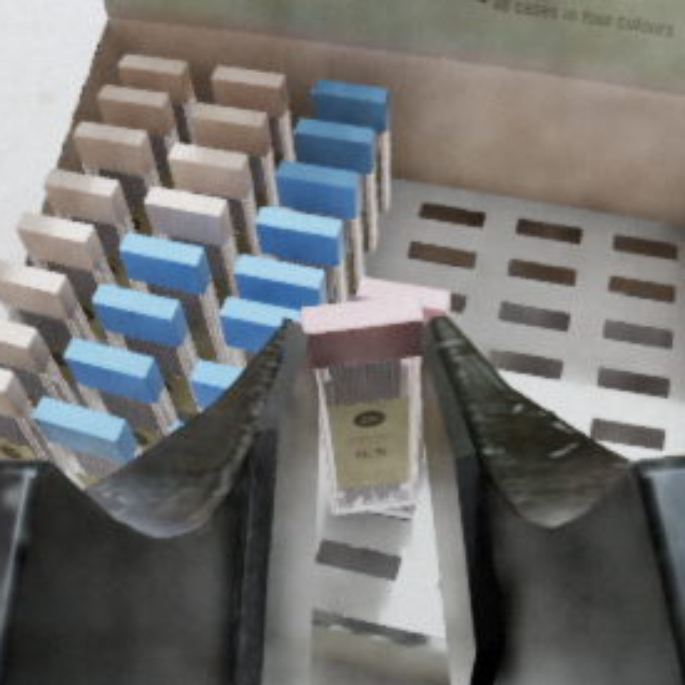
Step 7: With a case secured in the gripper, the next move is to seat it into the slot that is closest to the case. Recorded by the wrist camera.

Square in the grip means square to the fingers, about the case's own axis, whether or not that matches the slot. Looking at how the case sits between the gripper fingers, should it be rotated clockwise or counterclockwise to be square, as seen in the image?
Clockwise
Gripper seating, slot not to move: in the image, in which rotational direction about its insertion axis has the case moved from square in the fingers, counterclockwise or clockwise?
Counterclockwise
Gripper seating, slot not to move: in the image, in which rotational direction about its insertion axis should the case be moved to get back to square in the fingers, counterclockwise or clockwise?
Clockwise
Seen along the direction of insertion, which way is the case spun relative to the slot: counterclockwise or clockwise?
It's spun counterclockwise.
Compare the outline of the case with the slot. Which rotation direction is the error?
Counterclockwise
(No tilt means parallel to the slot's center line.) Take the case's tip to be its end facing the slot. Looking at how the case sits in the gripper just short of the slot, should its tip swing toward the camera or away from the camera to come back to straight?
Its tip should swing 2° toward the camera.
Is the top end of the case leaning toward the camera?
Yes
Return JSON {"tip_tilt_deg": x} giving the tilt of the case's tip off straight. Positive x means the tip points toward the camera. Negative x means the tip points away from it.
{"tip_tilt_deg": -2}
